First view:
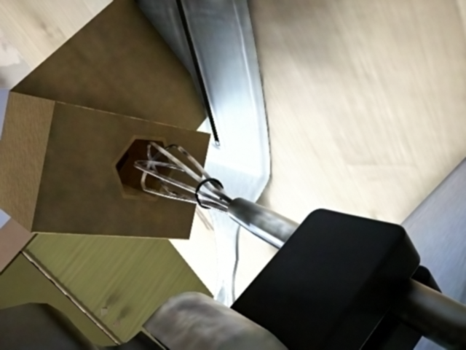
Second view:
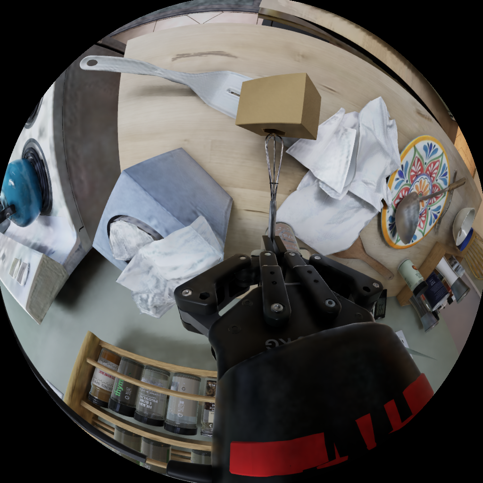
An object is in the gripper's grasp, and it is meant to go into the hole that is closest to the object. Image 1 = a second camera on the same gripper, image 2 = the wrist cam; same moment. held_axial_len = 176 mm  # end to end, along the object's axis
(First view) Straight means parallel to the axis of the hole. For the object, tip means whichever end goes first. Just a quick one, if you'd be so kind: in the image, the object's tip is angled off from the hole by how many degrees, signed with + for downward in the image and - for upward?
-4°
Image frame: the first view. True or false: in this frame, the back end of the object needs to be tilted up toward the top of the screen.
True
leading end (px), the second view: (274, 133)
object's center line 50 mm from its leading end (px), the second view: (273, 184)
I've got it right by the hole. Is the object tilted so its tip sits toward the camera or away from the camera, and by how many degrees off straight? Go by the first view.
Tip away from the camera, 10°
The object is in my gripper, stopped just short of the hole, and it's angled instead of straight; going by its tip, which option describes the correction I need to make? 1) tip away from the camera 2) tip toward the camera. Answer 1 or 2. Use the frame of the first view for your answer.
2
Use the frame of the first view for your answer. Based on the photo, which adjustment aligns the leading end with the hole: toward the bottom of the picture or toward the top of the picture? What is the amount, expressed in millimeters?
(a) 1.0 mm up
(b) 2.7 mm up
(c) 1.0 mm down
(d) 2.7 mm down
d
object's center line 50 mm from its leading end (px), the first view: (212, 195)
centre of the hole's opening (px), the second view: (274, 131)
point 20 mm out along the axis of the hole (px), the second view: (271, 152)
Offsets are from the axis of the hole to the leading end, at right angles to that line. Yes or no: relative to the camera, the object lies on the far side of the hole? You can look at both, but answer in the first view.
Yes
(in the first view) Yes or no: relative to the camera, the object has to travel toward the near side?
Yes
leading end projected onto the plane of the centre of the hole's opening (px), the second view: (274, 132)
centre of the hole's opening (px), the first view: (144, 168)
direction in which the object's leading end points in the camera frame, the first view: [-0.47, -0.20, 0.86]
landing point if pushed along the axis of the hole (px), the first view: (149, 161)
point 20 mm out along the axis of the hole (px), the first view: (176, 179)
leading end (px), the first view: (150, 162)
